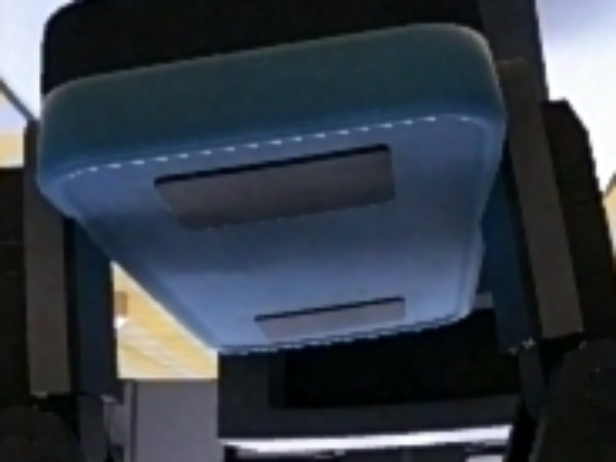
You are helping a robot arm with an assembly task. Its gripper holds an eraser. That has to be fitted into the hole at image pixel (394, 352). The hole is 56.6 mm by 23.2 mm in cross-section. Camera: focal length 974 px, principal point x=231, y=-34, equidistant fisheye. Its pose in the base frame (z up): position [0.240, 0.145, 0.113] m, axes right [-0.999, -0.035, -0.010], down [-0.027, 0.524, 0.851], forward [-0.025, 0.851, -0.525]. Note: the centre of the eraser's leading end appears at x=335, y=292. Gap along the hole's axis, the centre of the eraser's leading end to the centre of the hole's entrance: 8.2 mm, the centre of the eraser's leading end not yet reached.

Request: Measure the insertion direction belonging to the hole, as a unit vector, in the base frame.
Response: [-0.30, 0.95, 0.00]

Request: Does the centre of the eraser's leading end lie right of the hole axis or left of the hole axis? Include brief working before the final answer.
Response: Leading end at x=335, y=292, hole at x=394, y=352
Gap along the axis ≈ 8.2 mm
Pushed straight in, it lands at x=341, y=299
Its miss has a component of 50.7 px left
Scale that way ≈ 4.5 px/mm
Offset = 50.7 / 4.5 = 11.3 mm
Final answer: left

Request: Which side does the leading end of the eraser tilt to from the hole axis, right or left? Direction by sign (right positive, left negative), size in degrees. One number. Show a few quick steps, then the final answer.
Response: Leading end at x=335, y=292
50 mm back along its center line: x=310, y=221
If it were straight, that would be at x=285, y=231
The difference has a component of 24.9 px right
At about 5.82 px/mm, that's 24.9 / 5.82 = 4.3 mm
Its back end leans asin(4.3 / 50) = 5° that way, so its leading end points left
Final answer: -5

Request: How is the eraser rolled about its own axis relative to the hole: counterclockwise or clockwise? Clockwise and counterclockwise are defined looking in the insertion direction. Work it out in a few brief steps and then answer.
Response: Across its leading end, its midline runs from x=232, y=305 to x=439, y=276
Matched to the hole, that would run from x=232, y=296 to x=440, y=285
So it's rolled about 5° counterclockwise
Final answer: counterclockwise

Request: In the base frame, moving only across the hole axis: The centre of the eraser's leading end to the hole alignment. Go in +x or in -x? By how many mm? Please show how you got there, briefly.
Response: Move right ≈ 11.3 mm, along [-0.95, -0.30, -0.01]
Move down in the image ≈ 13.2 mm, along [-0.01, 0.00, 1.00]
x: 11.3 × -0.95 + 13.2 × -0.01 = -10.9 mm
Final answer: -x, 10.9 mm

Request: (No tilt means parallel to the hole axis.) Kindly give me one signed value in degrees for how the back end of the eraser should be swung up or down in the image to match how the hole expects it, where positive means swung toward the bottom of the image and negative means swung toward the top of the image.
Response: +2°

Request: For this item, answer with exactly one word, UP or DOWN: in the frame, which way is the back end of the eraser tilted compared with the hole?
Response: UP

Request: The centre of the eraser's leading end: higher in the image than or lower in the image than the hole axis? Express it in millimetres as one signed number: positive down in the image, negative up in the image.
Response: -13.2

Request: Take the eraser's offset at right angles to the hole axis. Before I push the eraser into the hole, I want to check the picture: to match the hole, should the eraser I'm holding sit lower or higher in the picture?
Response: lower

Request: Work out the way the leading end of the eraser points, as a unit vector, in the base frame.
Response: [-0.22, 0.98, 0.03]
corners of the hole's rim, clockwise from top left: x=268, y=310, x=519, y=289, x=527, y=393, x=268, y=410
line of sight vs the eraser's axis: 15°
